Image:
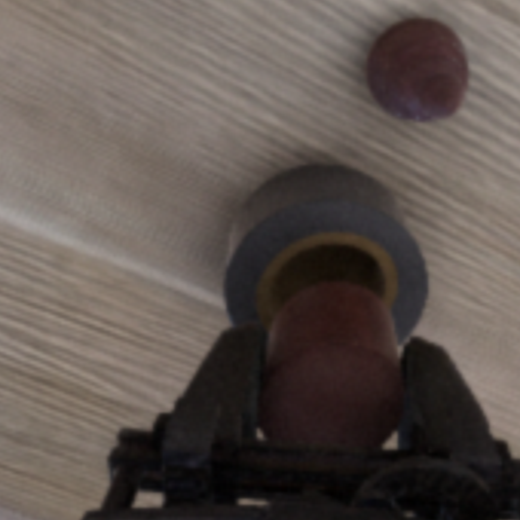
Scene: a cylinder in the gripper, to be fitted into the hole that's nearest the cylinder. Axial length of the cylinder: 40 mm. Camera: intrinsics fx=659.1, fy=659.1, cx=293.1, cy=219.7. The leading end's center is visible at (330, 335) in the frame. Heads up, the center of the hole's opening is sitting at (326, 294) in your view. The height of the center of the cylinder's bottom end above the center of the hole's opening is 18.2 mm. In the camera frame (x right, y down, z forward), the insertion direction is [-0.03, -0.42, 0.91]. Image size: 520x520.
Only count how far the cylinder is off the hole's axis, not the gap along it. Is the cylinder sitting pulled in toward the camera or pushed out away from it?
Pushed out away from the camera, 4.6 mm.
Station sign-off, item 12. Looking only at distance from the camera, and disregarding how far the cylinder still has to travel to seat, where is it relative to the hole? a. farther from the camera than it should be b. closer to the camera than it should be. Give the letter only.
a
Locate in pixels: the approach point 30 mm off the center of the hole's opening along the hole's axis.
(333, 346)
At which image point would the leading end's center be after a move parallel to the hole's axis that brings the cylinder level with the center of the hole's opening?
(326, 305)
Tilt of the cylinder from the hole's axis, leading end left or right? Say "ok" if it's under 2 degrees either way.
Right
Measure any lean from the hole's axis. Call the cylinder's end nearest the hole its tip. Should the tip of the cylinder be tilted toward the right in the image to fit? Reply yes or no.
no
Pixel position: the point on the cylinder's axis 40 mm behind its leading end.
(330, 407)
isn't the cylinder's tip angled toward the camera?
no
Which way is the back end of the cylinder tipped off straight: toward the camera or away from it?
The back end is tipped toward the camera.
